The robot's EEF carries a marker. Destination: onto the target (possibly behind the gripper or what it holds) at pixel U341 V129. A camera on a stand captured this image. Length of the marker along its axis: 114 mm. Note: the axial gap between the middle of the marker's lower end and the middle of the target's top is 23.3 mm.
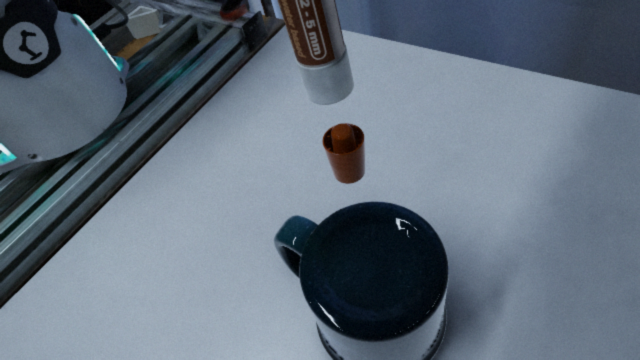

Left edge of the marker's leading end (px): (306, 94)
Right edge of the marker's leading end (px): (353, 83)
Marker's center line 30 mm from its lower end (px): (310, 15)
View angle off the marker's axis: 53°
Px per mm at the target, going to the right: 2.4
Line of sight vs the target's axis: 44°
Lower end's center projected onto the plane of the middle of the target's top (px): (338, 132)
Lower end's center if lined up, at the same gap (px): (333, 86)
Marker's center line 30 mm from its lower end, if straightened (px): (316, 16)
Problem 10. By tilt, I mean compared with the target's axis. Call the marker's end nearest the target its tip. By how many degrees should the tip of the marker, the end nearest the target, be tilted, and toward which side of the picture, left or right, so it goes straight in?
3° to the left
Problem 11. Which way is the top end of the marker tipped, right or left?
It's tipped left.
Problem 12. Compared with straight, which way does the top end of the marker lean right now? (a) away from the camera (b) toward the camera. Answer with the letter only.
a
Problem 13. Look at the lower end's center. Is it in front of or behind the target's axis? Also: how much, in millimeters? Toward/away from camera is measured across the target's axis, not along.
In front, 1 mm
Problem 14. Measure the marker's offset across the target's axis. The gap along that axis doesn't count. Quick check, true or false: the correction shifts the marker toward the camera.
False
